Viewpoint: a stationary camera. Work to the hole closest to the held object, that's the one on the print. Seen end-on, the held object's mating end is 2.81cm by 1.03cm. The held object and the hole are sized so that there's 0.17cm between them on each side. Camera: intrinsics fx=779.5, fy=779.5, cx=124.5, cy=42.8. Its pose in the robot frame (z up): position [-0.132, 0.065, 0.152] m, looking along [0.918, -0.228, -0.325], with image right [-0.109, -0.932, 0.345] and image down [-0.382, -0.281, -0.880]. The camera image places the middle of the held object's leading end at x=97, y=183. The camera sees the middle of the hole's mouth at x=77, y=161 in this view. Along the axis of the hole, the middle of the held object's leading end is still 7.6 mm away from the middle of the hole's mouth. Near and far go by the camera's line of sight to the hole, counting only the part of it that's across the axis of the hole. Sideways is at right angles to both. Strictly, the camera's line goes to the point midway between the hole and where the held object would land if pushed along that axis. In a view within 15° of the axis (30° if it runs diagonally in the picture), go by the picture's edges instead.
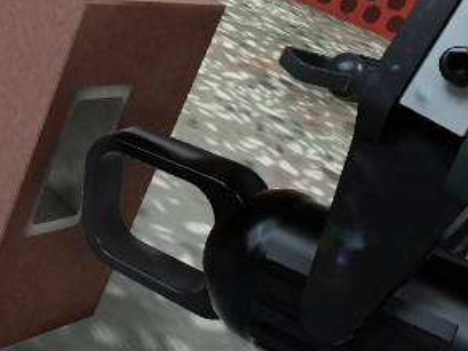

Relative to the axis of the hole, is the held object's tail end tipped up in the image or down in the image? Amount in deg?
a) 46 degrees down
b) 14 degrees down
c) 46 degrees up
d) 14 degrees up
d
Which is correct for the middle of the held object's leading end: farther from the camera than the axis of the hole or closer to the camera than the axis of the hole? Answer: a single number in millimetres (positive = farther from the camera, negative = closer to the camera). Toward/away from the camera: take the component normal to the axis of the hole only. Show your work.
Leading end at x=97, y=183, hole at x=77, y=161
Gap along the axis ≈ 7.6 mm
Pushed straight in, it lands at x=75, y=162
Its miss has a component of 0.2 px closer to the camera
Scale that way ≈ 2.64 px/mm
Offset = 0.2 / 2.64 = 0.1 mm
Final answer: -0.1
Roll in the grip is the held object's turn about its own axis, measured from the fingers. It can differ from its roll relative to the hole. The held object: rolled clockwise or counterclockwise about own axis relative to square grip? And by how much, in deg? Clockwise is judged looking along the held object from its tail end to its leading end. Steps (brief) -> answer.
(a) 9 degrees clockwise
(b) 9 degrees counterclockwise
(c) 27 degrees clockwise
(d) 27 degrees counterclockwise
Across its leading end, its midline runs from x=94, y=229 to x=101, y=135
Square in the fingers, that would run from x=78, y=231 to x=116, y=135
So it's rolled about 27° counterclockwise
Final answer: d
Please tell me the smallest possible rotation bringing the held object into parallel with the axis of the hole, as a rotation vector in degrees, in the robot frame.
[9, -12, -4]
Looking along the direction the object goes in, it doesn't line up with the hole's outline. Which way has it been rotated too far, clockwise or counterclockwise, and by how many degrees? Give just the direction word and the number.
counterclockwise 7
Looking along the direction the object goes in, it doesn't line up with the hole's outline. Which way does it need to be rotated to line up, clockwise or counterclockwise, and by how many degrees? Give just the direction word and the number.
clockwise 7
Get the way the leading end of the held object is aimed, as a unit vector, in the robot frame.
[0.73, 0.63, -0.25]
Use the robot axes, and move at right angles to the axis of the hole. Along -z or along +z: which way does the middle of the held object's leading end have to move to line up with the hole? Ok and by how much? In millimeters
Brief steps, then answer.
Move down in the image ≈ -0.5 mm, along [-0.34, 0.46, -0.82]
Move farther from the camera ≈ 0.1 mm, along [0.49, -0.66, -0.57]
z: -0.5 × -0.82 + 0.1 × -0.57 = 0.4 mm
Final answer: 0.4 mm +z
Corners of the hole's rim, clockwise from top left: x=77, y=100, x=124, y=96, x=77, y=215, x=30, y=226
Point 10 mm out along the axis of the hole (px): x=106, y=188
